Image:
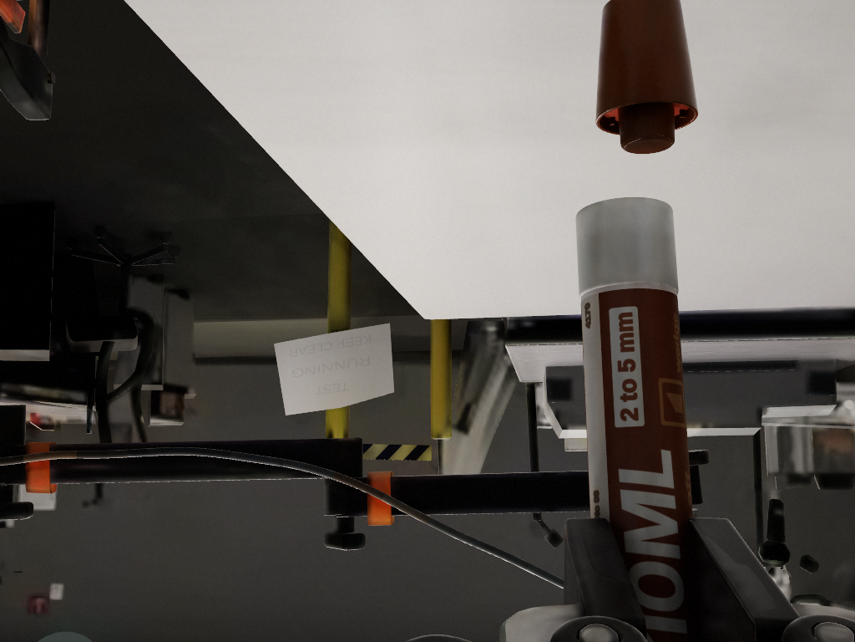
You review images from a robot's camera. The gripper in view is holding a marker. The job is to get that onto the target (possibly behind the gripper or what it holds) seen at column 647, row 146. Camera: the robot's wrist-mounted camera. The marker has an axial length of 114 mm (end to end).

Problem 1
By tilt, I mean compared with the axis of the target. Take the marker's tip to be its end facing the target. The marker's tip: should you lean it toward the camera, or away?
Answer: toward

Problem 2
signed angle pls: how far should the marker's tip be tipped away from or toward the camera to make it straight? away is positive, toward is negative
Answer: -5°

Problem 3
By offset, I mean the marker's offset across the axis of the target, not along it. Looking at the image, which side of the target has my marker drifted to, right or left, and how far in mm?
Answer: Left, 4.9 mm

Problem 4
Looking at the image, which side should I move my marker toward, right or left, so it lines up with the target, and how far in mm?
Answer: Right, 4.9 mm

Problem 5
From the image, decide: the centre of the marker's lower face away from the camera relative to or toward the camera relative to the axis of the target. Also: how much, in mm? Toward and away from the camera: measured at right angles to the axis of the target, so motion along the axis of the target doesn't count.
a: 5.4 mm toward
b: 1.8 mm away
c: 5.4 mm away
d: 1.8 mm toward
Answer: d

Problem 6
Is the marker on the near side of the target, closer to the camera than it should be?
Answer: Yes

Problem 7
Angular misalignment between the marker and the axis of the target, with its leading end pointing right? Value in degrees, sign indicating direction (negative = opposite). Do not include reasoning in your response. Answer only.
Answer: -1
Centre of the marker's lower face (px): (623, 213)
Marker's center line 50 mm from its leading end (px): (639, 485)
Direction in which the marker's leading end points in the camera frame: [-0.01, -0.97, 0.24]
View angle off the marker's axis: 70°
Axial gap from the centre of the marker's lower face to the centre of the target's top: 13.1 mm
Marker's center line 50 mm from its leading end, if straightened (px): (635, 486)
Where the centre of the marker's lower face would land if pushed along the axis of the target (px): (620, 146)
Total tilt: 5°
